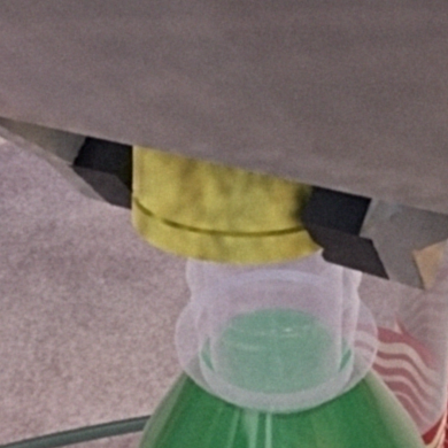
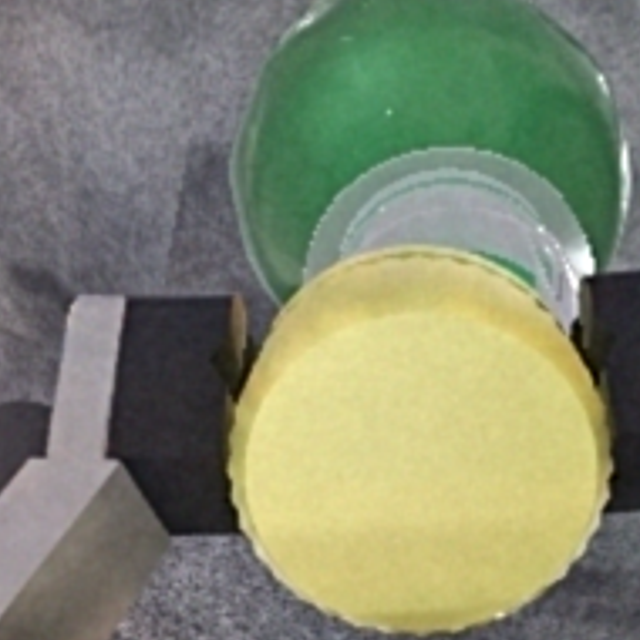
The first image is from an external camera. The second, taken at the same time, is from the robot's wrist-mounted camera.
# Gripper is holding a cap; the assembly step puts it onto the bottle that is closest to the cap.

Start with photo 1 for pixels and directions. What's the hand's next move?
Swing the cap's rear end 5 deg left and 9 deg closer to the camera, pivoting on its leading end. Move the cap 5.4 mm right. Then guide it straight on.
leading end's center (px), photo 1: [235, 218]
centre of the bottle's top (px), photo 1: [271, 241]
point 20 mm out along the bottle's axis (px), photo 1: [267, 123]
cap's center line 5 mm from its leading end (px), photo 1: [236, 187]
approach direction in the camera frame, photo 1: [0.07, 0.89, 0.46]
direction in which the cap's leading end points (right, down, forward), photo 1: [-0.02, 0.95, 0.32]
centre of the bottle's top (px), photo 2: [459, 354]
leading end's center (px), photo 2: [416, 405]
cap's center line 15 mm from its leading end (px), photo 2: [420, 462]
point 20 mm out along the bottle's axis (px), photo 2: [476, 457]
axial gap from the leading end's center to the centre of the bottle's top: 4.7 mm
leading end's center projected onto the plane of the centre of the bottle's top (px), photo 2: [415, 383]
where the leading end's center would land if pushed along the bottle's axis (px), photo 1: [236, 244]
